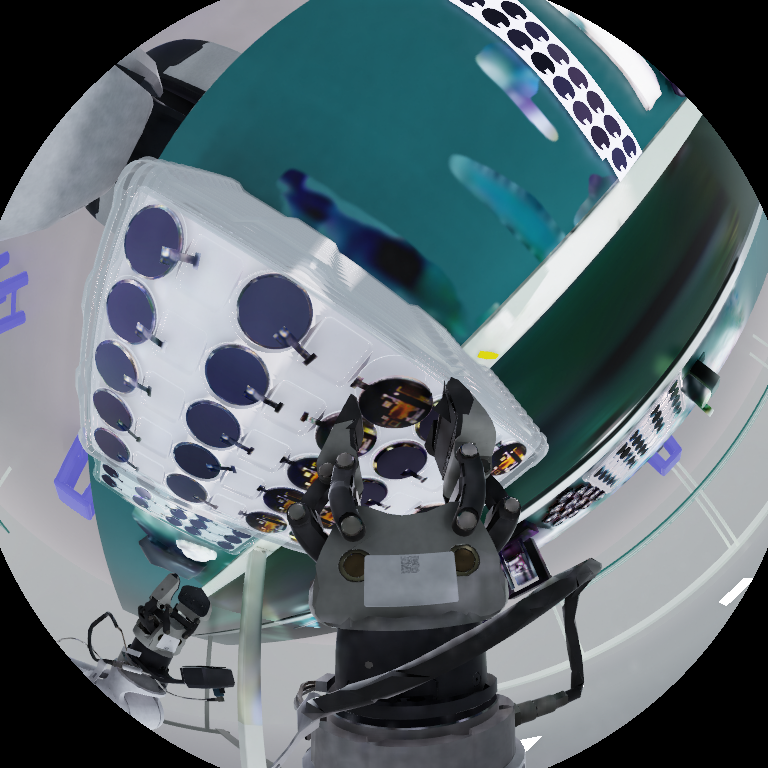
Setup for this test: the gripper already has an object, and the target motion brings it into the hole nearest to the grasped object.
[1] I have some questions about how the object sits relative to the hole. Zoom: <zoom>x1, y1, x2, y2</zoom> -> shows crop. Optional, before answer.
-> <zoom>300, 320, 440, 460</zoom>
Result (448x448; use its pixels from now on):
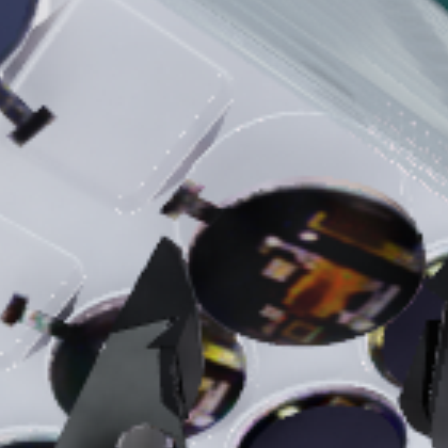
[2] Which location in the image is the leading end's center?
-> (305, 262)
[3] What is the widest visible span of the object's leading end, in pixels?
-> 239
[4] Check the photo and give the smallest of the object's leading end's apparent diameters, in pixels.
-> 162
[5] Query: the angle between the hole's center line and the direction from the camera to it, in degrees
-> 35
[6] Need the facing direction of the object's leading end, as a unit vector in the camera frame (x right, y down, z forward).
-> [-0.01, -0.69, 0.72]
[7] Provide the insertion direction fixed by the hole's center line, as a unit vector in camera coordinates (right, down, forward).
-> [-0.13, -0.53, 0.84]
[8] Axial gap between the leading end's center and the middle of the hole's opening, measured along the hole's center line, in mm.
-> 14.9 mm
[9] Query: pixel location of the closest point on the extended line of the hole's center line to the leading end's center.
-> (306, 264)
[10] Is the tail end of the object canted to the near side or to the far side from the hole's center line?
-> Far side
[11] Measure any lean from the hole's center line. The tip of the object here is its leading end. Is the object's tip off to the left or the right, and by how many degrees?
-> The right, 10°
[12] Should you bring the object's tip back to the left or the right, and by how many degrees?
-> The left, 10°
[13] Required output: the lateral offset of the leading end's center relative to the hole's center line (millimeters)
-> 0.5
